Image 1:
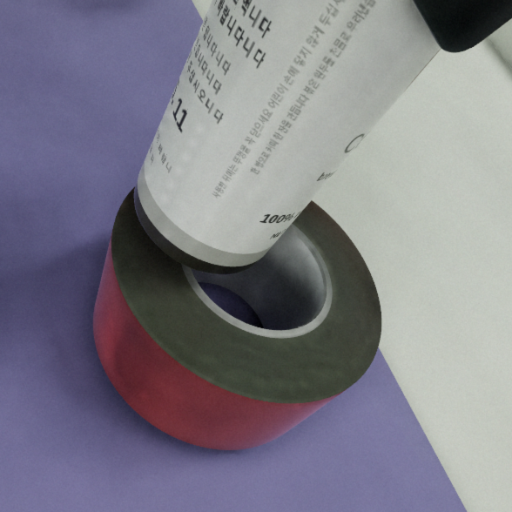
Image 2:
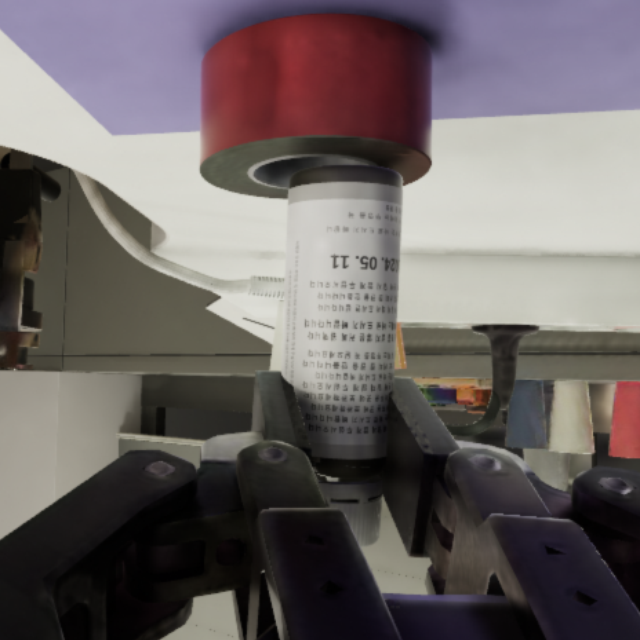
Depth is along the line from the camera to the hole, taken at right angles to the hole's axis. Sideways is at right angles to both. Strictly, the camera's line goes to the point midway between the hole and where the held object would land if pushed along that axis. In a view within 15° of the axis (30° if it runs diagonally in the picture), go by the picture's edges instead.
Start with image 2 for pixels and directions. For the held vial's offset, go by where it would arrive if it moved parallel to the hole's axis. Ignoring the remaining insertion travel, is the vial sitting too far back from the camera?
No.
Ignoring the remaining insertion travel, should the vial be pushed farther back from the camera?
Yes.
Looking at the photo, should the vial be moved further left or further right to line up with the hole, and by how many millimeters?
Further left, 7 mm
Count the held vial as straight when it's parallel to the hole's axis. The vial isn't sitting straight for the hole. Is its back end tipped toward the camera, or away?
Away
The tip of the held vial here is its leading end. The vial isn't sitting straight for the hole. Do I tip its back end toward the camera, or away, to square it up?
Toward
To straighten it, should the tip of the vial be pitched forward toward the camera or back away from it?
The tip should be pitched back away from the camera.
